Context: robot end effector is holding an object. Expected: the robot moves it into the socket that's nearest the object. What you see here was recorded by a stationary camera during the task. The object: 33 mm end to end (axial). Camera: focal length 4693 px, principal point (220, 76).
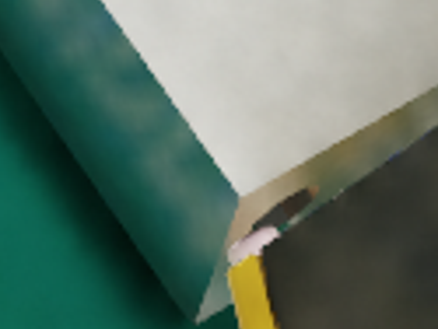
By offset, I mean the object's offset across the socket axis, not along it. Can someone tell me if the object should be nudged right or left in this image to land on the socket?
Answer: It should be nudged right.
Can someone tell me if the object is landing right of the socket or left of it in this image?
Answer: It's landing left of it.
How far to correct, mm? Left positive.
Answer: -4.5 mm
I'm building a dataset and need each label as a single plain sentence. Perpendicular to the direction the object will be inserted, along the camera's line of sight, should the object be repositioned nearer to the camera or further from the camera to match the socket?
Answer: It should be repositioned further from the camera.
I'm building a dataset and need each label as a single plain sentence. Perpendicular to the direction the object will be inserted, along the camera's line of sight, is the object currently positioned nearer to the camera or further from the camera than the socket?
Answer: It is positioned nearer to the camera.
